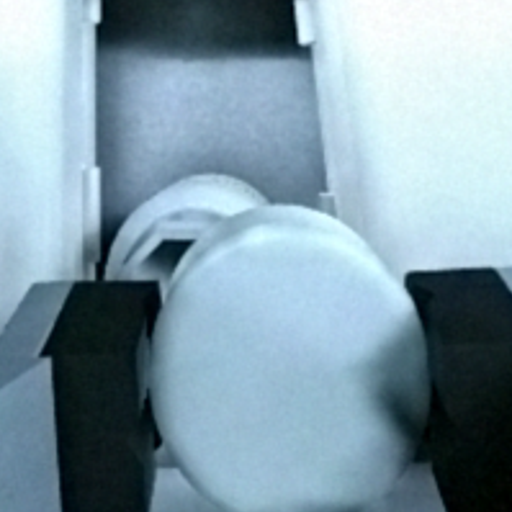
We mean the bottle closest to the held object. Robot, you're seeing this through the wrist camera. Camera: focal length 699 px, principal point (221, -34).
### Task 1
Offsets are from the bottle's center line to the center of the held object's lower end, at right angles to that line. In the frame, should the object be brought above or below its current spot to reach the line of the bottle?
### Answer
Below
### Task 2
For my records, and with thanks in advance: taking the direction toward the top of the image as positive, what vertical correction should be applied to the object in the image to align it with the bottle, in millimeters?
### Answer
-1.9 mm
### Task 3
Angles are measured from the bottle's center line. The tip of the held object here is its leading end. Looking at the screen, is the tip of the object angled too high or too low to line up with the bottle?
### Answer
Too high
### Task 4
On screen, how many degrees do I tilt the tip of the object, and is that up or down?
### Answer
2.8°, down
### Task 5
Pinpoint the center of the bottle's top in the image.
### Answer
(188, 310)
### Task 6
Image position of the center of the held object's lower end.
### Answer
(281, 330)
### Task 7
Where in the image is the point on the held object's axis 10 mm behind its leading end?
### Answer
(287, 360)
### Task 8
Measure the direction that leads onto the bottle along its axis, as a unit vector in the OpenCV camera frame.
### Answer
[0.05, 0.23, 0.97]
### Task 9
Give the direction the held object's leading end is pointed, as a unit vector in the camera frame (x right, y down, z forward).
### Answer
[0.02, 0.19, 0.98]
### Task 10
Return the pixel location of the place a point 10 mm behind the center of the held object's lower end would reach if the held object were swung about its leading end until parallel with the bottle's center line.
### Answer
(284, 355)
